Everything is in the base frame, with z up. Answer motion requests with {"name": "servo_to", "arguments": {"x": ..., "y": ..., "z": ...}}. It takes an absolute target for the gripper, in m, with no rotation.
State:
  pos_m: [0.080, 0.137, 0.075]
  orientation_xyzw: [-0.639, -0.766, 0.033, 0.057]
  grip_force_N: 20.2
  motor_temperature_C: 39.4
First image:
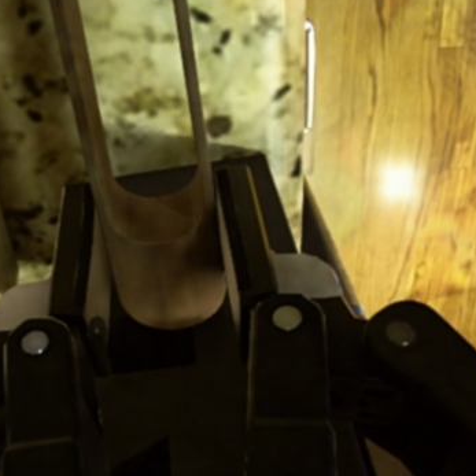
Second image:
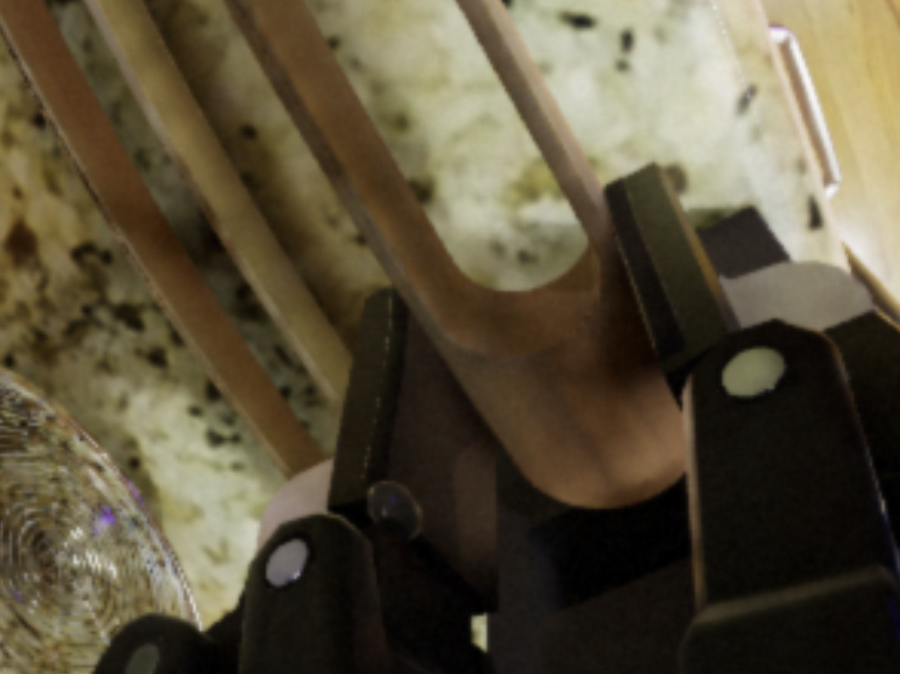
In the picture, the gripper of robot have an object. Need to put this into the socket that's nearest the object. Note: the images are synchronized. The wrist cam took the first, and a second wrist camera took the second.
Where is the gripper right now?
[0.080, 0.137, 0.075]
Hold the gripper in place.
{"name": "servo_to", "arguments": {"x": 0.080, "y": 0.137, "z": 0.075}}
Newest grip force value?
20.2 N
